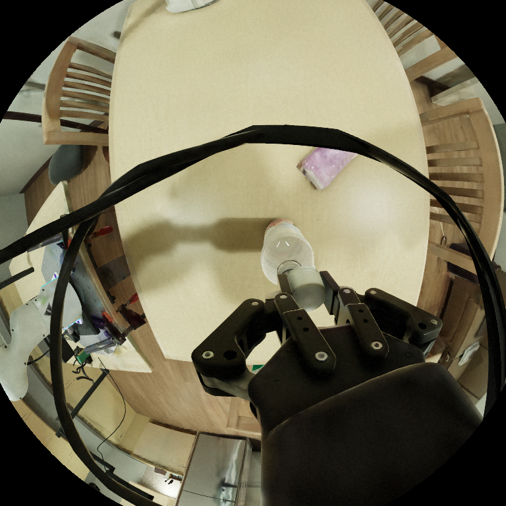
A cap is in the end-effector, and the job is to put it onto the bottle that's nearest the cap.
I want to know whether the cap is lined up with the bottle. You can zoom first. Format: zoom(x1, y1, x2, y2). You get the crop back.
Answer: zoom(250, 230, 350, 330)
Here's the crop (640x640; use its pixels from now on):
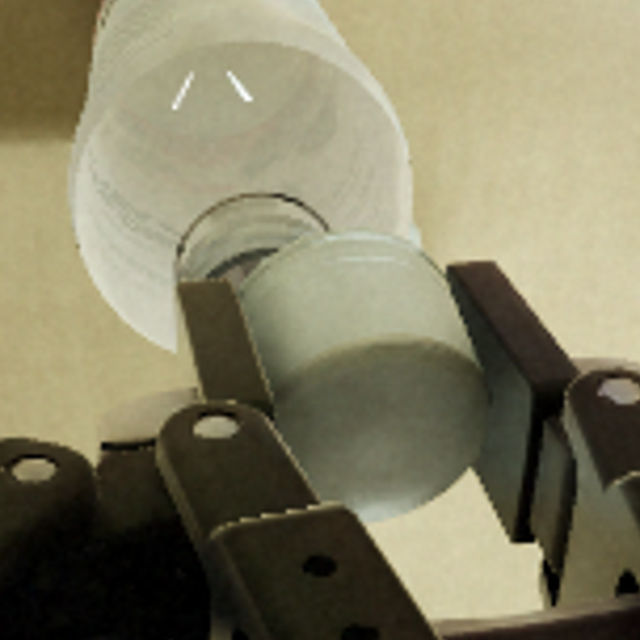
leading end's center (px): (337, 326)
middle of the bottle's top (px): (269, 327)
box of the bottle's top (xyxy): [182, 247, 355, 403]
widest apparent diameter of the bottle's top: 174 px
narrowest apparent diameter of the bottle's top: 155 px
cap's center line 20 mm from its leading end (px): (368, 423)
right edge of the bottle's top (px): (353, 304)
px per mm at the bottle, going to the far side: 6.2
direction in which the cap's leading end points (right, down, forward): [0.01, -0.48, 0.88]
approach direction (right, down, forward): [0.10, -0.29, 0.95]
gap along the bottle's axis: 9.8 mm
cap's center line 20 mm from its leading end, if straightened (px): (359, 396)
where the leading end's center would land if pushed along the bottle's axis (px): (328, 297)
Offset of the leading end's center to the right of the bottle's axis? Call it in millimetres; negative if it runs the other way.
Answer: 9.4
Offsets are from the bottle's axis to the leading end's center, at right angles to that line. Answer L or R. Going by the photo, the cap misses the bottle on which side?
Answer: R
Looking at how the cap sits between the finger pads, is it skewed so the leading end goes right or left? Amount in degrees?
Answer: 0°
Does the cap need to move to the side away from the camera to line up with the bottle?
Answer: Yes
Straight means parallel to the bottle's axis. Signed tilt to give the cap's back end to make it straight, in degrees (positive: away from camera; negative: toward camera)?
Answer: -13°
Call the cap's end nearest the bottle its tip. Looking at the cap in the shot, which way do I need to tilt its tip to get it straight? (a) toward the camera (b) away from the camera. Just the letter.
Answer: b
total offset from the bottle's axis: 9.6 mm
